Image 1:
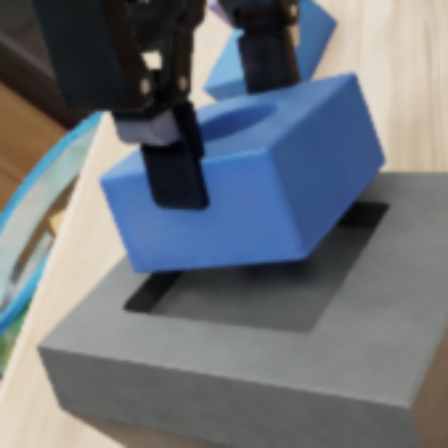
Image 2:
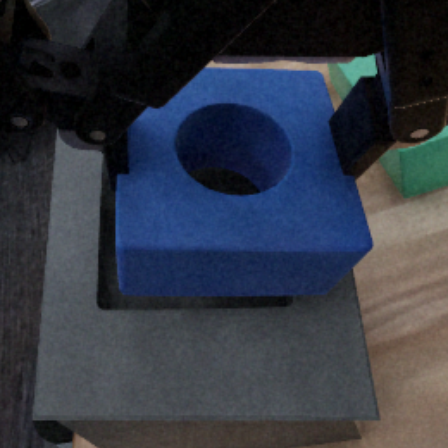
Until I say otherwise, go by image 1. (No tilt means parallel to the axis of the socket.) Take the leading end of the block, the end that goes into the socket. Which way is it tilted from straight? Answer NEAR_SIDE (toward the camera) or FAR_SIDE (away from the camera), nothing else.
NEAR_SIDE

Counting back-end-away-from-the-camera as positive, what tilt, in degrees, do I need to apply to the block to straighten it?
-9 degrees

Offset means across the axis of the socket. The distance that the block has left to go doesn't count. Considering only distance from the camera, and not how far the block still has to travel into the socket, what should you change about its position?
Move it closer to the camera

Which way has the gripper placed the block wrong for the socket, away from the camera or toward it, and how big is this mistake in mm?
Away from the camera, 8.3 mm.

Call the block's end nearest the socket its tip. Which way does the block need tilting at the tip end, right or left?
Left

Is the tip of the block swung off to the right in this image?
Yes.

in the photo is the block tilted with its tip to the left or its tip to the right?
right

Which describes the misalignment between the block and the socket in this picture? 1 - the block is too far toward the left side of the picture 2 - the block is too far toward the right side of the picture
2

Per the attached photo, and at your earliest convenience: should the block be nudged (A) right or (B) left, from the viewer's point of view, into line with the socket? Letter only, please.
B

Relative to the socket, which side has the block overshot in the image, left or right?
Right
